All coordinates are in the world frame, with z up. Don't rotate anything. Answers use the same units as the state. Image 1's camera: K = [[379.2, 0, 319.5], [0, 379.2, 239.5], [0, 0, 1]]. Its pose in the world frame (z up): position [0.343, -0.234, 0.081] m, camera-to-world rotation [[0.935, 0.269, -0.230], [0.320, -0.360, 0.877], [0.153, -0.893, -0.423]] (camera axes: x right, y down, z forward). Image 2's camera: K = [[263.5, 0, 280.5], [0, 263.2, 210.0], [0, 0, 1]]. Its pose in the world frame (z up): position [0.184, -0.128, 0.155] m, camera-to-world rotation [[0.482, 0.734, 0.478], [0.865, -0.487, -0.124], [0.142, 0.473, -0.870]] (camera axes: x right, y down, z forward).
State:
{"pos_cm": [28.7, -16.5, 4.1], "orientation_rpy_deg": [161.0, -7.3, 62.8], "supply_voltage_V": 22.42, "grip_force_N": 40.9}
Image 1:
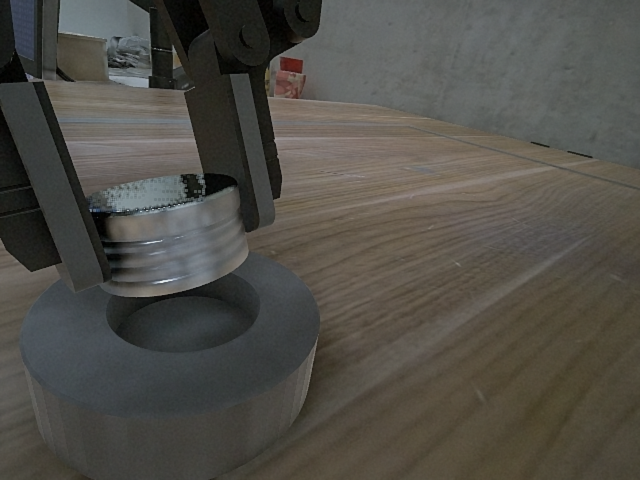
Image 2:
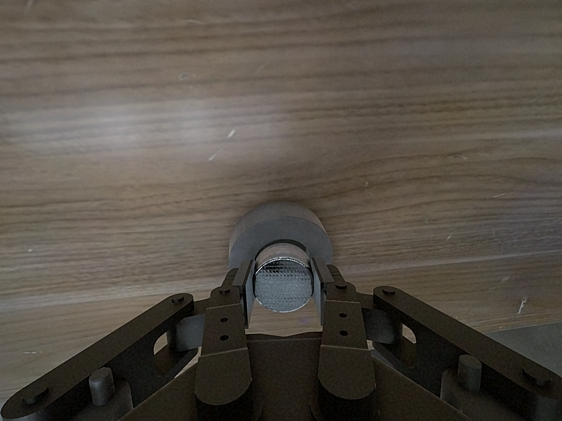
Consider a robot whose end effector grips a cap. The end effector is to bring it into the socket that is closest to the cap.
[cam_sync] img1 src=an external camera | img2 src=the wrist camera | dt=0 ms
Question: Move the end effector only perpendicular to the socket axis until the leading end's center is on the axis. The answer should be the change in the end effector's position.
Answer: [0.4, -0.1, 0.0]
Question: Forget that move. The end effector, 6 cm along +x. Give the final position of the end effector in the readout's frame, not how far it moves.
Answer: [34.7, -16.5, 4.1]
